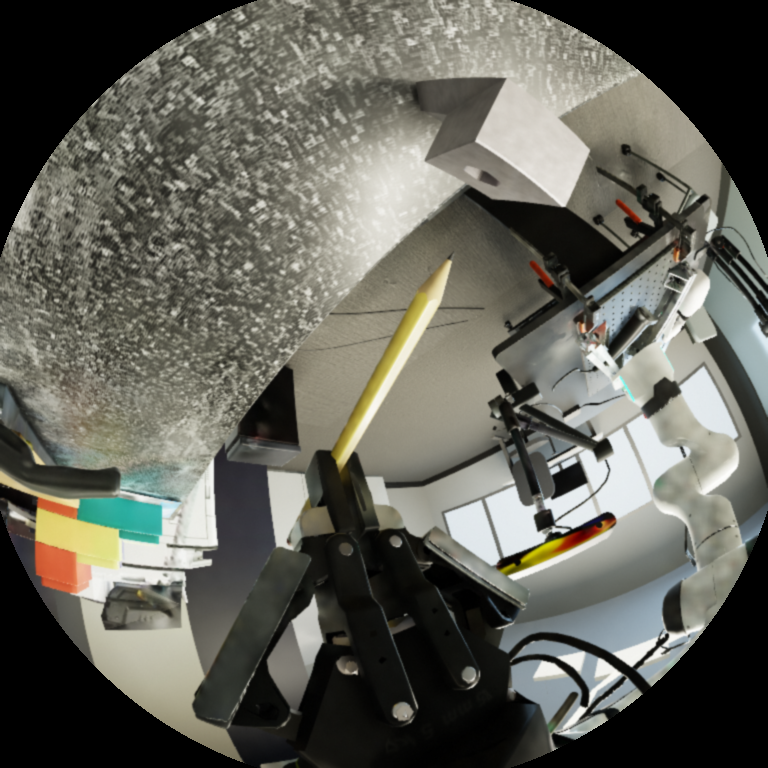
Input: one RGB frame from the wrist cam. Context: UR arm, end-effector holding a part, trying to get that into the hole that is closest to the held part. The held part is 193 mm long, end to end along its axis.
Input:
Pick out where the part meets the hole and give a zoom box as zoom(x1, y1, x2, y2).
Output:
zoom(350, 150, 600, 400)
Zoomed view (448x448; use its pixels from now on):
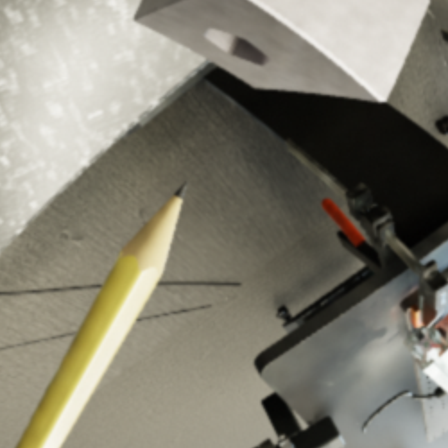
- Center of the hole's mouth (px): (236, 47)
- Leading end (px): (187, 181)
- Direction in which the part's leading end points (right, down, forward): [0.43, -0.76, -0.48]
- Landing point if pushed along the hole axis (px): (249, 53)
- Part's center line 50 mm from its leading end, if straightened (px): (67, 425)

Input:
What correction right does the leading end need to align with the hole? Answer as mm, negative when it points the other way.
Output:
-2.1

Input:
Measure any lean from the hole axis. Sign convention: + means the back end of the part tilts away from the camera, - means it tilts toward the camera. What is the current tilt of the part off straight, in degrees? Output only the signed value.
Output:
-2

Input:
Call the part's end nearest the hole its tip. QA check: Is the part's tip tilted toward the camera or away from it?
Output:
The tip is tilted 2° away from the camera.

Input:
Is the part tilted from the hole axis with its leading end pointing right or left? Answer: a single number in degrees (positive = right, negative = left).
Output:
3

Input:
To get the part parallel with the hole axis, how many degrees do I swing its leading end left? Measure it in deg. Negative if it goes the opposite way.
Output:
3
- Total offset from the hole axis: 2.1 mm
